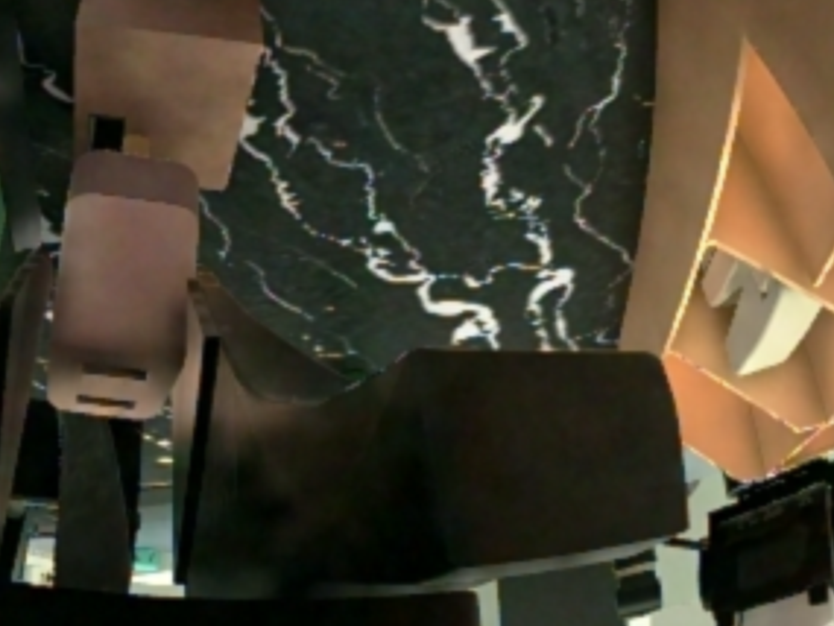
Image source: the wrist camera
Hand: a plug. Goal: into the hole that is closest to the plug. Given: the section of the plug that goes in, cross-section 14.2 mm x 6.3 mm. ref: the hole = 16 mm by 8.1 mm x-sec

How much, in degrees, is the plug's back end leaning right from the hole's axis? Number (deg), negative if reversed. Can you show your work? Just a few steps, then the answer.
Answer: Leading end at (133, 153)
50 mm back along its center line: (115, 338)
If it were straight, that would be at (112, 335)
The difference has a component of 3.8 px right
At about 4.89 px/mm, that's 3.8 / 4.89 = 0.8 mm
Its back end leans asin(0.8 / 50) = 1° that way, so its leading end points left
Answer: +1
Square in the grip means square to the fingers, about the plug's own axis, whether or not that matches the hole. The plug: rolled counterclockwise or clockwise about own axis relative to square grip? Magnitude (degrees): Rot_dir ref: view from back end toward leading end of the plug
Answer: clockwise, 6°
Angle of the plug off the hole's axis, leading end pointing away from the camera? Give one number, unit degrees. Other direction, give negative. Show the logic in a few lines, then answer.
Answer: Leading end at (133, 153)
50 mm back along its center line: (115, 338)
If it were straight, that would be at (112, 335)
The difference has a component of 3.1 px farther from the camera
At about 2.18 px/mm, that's 3.1 / 2.18 = 1.4 mm
Its back end leans asin(1.4 / 50) = 2° that way, so its leading end points closer to the camera
Answer: -2
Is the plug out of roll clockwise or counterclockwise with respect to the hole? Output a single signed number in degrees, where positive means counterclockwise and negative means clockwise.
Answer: -4
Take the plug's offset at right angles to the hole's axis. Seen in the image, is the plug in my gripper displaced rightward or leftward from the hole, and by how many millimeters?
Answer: Rightward, 7.3 mm
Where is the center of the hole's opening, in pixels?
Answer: (105, 141)
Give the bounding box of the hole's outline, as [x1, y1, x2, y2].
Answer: [88, 117, 123, 164]
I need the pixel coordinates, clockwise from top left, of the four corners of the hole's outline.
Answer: (90, 117), (123, 120), (119, 164), (88, 161)
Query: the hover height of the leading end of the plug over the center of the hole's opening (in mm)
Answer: 3.0 mm
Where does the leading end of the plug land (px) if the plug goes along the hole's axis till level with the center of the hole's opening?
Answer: (134, 145)
